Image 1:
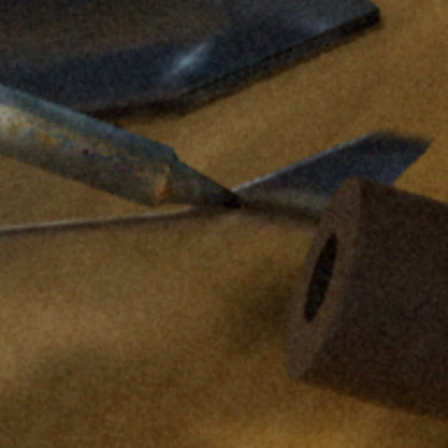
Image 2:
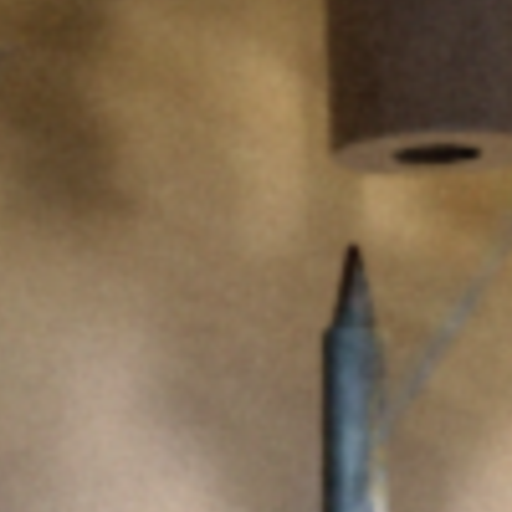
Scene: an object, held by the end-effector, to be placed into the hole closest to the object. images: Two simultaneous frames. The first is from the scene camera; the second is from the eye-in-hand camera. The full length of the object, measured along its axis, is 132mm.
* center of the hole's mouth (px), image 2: (436, 154)
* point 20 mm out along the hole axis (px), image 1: (130, 221)
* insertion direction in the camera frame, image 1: [0.96, 0.28, 0.10]
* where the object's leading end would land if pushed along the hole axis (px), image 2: (348, 158)
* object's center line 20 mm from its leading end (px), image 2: (360, 441)
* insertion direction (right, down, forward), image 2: [-0.04, -1.00, 0.02]
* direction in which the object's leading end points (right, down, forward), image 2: [-0.04, -1.00, 0.03]
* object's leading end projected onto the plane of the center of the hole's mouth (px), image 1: (321, 227)
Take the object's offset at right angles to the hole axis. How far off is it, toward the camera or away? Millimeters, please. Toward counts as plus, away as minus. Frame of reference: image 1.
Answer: -7.3 mm
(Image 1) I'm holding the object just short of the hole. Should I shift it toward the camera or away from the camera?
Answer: I should shift it toward the camera.
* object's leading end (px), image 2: (352, 243)
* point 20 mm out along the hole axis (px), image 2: (444, 352)
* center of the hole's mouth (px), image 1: (320, 278)
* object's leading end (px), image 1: (244, 204)
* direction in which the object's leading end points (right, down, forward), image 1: [0.95, 0.28, 0.11]
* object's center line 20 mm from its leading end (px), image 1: (61, 149)
